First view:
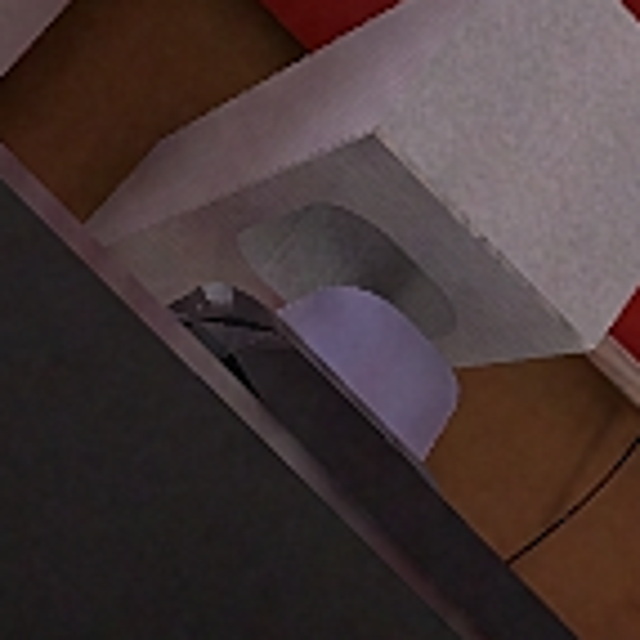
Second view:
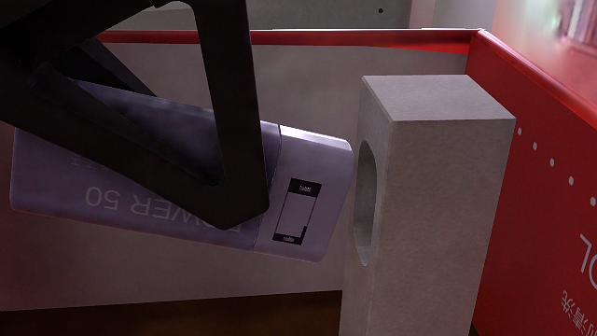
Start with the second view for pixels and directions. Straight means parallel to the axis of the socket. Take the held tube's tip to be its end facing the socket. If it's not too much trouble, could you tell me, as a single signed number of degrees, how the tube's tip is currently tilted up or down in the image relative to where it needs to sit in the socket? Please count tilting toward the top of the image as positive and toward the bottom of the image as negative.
-12.7°
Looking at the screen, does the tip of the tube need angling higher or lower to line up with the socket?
Higher
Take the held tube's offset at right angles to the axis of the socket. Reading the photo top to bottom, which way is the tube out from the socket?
Toward the top
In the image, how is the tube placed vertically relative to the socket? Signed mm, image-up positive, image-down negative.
+0.8 mm
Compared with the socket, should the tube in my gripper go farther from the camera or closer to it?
It should go farther from the camera.
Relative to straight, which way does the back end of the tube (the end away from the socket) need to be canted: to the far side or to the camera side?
Far side
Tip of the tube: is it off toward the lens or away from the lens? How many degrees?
Away from the lens, 5.9°
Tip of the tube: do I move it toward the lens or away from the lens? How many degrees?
Toward the lens, 5.9°
